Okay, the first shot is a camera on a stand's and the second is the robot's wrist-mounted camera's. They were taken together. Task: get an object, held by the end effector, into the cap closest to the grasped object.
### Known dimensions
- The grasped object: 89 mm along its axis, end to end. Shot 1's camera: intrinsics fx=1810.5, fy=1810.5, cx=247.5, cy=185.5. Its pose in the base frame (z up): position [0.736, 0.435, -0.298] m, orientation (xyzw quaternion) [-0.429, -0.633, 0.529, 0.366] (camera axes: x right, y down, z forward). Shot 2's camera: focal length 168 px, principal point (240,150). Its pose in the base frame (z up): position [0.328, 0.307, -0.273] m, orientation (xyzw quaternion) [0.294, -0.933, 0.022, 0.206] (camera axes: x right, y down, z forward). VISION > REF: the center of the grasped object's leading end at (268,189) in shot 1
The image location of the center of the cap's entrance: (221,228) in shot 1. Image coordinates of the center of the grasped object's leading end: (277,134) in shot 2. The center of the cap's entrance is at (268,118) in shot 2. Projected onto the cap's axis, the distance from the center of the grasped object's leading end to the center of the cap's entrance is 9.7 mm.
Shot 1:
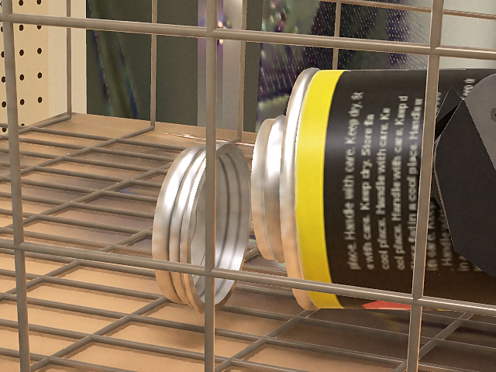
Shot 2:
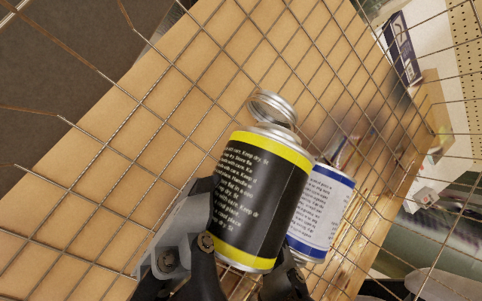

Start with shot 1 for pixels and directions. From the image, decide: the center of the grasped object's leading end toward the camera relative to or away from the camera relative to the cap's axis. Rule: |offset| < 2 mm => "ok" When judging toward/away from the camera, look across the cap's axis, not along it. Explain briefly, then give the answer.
Shot 1: leading end at (268,189), cap at (221,228)
Shot 2: leading end at (277,134), cap at (268,118)
Let g be the gap along the axis, d the offset away from shot 1's camera, and s the offset downward in shot 1
s ≈ -12.9 mm
In shot 1 it looks 11.8 mm out along the axis: 0.93 g + 0.36 d = 11.8
In shot 2 it looks 13.9 mm across the axis (right is positive): 0.81 d - 0.59 s = 13.9
Solving: g = 9.7 mm, d = 7.8 mm
Answer: away
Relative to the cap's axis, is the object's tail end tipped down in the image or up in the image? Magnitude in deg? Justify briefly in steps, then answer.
Leading end at (268,189)
30 mm back along its center line: (372,189)
If it were straight, that would be at (369,202)
The difference has a component of 13.2 px up in the image
At about 3.59 px/mm, that's 13.2 / 3.59 = 3.7 mm
Its tail end leans asin(3.7 / 30) = 7° that way, so its leading end points down in the image
Answer: up, 7°
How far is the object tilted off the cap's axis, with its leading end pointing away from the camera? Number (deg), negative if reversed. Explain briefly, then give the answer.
If it were straight, the object would be seen about 70° from end-on
It's seen about 76° from end-on
Its tail end leans 76 - 70 = 6° away from the camera, so its leading end points toward the camera
Answer: -6
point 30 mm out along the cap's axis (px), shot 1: (321,242)
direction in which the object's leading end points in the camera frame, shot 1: [-0.97, 0.00, 0.26]
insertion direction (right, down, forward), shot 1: [-0.93, -0.12, 0.35]
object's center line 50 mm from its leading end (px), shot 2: (251,192)
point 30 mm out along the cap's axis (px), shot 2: (248,146)
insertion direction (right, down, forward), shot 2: [0.56, -0.82, 0.12]
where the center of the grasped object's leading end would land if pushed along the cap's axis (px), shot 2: (283,125)
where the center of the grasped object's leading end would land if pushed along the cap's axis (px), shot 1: (237,184)
